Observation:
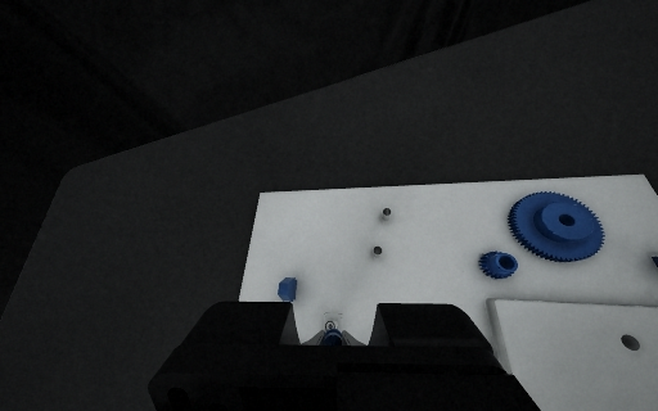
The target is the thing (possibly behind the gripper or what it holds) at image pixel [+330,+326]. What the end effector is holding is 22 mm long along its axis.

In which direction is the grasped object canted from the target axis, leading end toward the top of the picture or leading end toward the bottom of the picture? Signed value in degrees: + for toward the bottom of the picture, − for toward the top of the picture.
-5
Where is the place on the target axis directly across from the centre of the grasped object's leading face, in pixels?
[324, 330]
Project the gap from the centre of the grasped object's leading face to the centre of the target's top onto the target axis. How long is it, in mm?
Unclear from nearly end-on: roughly 13 to 34 mm. A look from the side would settle it.
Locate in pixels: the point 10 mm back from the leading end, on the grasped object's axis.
[333, 343]
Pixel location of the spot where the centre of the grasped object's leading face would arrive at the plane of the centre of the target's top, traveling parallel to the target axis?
[337, 334]
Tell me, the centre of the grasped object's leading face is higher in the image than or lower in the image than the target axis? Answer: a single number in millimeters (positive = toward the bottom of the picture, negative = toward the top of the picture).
5.2
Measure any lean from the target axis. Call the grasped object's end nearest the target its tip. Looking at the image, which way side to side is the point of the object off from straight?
Left
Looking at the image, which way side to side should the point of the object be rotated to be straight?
Right
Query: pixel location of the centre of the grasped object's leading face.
[333, 339]
